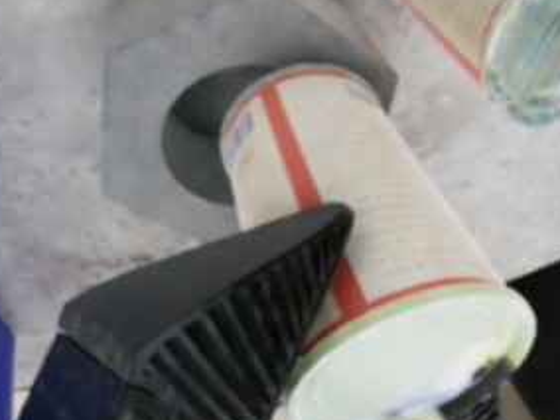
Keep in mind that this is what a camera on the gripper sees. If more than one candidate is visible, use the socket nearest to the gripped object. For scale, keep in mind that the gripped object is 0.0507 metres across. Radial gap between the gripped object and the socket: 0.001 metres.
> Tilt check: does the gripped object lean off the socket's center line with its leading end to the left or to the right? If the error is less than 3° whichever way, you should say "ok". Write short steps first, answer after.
Leading end at (304, 138)
50 mm back along its center line: (355, 252)
If it were straight, that would be at (352, 256)
The difference has a component of 4.3 px to the right
At about 4.27 px/mm, that's 4.3 / 4.27 = 1.0 mm
Its rear end leans asin(1.0 / 50) = 1° that way, so its leading end points to the left
Answer: ok
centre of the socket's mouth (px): (247, 141)
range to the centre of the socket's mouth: 17.7 cm
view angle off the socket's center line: 36°
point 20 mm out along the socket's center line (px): (257, 182)
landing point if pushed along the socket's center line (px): (301, 130)
